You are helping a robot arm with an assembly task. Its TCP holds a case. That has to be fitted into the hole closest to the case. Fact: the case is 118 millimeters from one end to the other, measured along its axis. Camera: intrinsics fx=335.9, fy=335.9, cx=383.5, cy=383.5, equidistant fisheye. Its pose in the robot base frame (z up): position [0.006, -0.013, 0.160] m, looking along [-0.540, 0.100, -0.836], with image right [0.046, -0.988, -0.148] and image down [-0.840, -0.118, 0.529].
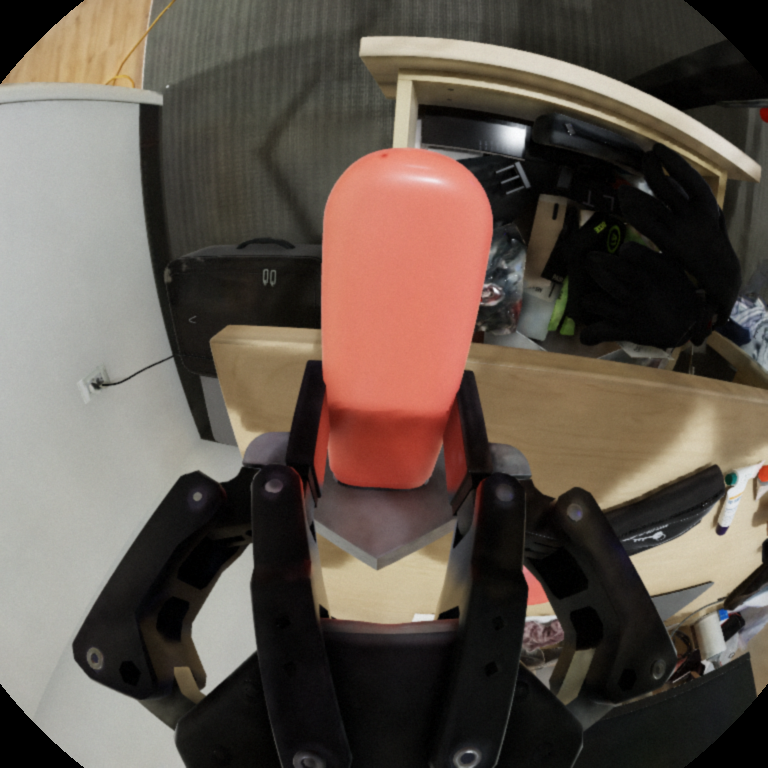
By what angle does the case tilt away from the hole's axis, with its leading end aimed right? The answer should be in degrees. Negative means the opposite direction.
-3
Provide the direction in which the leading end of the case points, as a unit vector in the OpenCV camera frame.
[-0.07, 0.70, 0.72]
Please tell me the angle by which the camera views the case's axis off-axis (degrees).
30
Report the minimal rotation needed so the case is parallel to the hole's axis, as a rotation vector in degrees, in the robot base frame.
[-1, 1, 3]
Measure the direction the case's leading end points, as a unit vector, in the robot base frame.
[-0.97, 0.05, -0.22]
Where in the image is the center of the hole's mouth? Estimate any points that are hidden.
[381, 470]
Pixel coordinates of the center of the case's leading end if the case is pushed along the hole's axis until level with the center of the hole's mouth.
[380, 478]
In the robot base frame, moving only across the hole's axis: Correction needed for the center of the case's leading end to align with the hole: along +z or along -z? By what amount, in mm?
4 mm -z
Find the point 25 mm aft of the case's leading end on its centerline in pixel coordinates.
[384, 436]
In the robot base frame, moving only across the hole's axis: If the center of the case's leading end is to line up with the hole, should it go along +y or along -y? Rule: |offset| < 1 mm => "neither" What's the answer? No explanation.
neither
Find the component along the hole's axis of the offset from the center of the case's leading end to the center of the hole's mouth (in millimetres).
8
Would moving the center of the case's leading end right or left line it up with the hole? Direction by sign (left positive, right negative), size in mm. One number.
0
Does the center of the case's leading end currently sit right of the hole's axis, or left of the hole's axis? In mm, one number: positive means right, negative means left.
0
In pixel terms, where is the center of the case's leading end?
[380, 469]
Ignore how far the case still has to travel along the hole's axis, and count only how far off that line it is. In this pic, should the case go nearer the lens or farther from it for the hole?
Farther
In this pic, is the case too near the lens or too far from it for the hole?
Too near
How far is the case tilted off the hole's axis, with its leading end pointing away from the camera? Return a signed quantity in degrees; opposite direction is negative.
1
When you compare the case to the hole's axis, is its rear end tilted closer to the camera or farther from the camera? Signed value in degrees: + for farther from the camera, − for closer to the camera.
-1
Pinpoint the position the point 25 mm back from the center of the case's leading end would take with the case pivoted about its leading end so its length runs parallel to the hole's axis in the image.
[381, 434]
